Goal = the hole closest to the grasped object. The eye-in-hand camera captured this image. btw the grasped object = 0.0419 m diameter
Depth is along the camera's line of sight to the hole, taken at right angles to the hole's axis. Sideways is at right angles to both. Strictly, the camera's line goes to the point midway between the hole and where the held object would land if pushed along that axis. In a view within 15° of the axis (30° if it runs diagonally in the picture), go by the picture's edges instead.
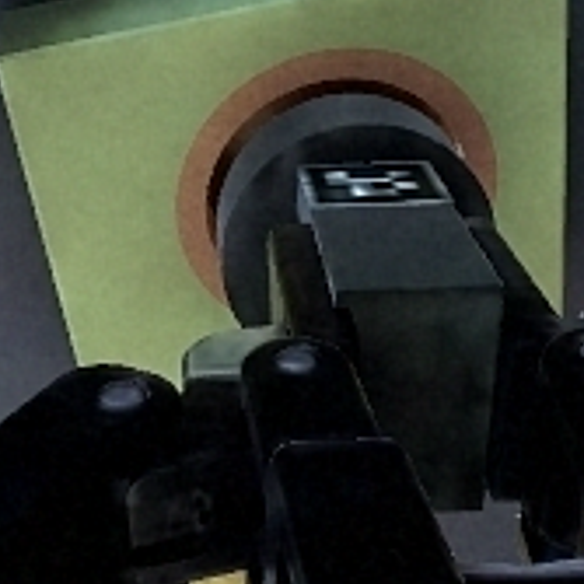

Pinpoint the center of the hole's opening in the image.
(335, 203)
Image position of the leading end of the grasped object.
(343, 219)
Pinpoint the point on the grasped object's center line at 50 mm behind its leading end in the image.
(390, 345)
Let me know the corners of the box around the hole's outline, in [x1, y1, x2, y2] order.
[205, 78, 466, 313]
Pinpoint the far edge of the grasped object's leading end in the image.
(378, 327)
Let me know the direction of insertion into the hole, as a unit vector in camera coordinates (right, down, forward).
[-0.02, -0.60, 0.80]
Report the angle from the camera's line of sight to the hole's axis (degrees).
30°
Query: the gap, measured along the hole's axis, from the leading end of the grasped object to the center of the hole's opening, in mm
6.4 mm
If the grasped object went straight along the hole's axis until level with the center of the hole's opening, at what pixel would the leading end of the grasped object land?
(337, 201)
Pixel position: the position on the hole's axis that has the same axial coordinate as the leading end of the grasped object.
(341, 221)
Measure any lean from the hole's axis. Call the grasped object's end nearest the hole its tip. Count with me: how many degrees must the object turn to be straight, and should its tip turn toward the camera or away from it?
10 degrees, toward the camera.
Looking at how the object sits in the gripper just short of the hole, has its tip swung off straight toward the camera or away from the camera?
Its tip has swung 10° away from the camera.
